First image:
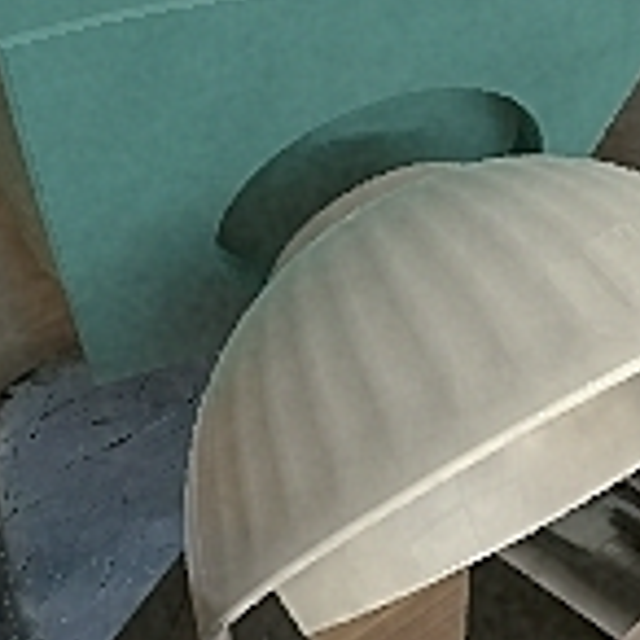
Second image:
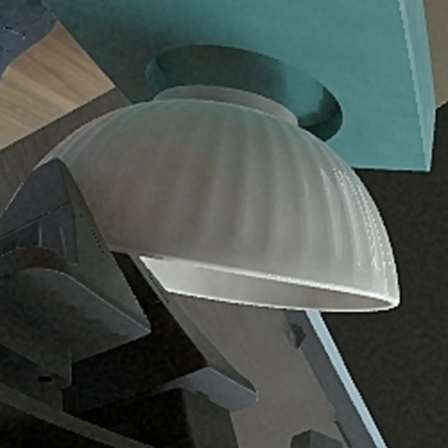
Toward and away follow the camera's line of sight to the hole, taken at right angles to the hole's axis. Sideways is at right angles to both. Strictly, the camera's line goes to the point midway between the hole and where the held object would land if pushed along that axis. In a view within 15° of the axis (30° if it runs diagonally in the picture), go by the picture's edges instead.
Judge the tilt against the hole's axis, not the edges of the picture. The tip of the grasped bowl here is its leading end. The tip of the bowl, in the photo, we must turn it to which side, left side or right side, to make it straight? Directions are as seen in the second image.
right

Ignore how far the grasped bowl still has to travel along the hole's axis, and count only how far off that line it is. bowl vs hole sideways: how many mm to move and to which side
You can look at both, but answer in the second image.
5 mm, right

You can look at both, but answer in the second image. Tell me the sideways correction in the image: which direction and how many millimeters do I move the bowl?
Right, 5 mm

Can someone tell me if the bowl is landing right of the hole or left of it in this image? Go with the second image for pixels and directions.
It's landing left of it.

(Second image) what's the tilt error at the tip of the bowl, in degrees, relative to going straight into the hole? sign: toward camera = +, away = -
+3°

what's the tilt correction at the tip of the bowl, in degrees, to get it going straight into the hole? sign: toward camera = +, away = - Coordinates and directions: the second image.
-3°
